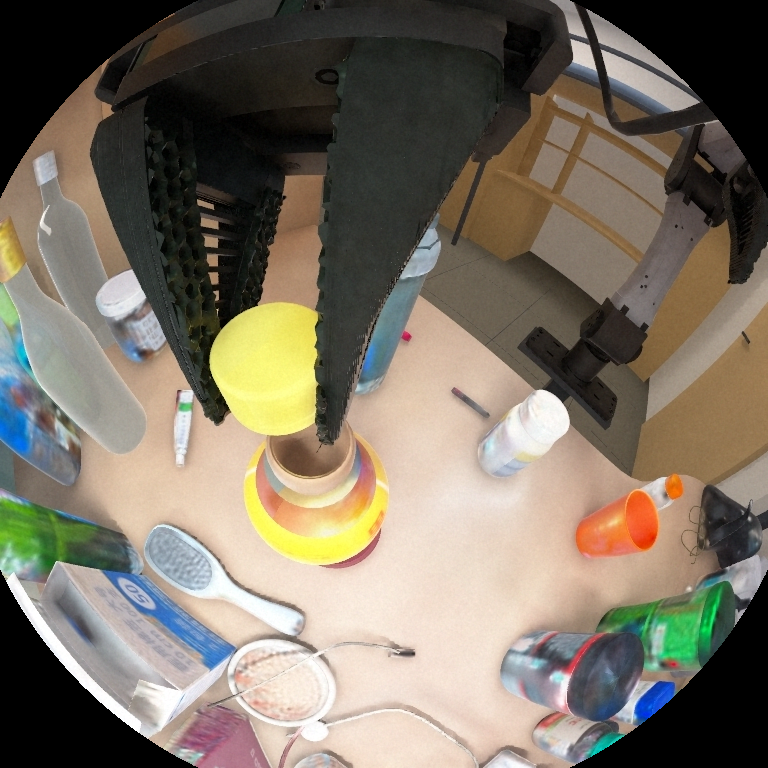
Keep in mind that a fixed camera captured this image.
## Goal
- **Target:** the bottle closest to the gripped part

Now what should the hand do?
Swing the gripped part's top 4° to the right, pivoting on its leading end. Move the gripped part 5.7 mm to the right and 12.2 mm nearer to the camera. Then slide it straight on.
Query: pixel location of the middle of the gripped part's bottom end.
[280, 384]
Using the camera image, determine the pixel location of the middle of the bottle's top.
[309, 439]
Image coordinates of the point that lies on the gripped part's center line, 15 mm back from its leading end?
[269, 347]
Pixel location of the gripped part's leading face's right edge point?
[335, 374]
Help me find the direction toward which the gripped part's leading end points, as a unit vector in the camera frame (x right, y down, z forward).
[-0.11, 0.56, 0.82]
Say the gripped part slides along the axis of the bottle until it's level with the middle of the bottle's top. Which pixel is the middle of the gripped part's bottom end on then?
[285, 406]
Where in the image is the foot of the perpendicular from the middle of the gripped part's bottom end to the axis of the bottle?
[308, 420]
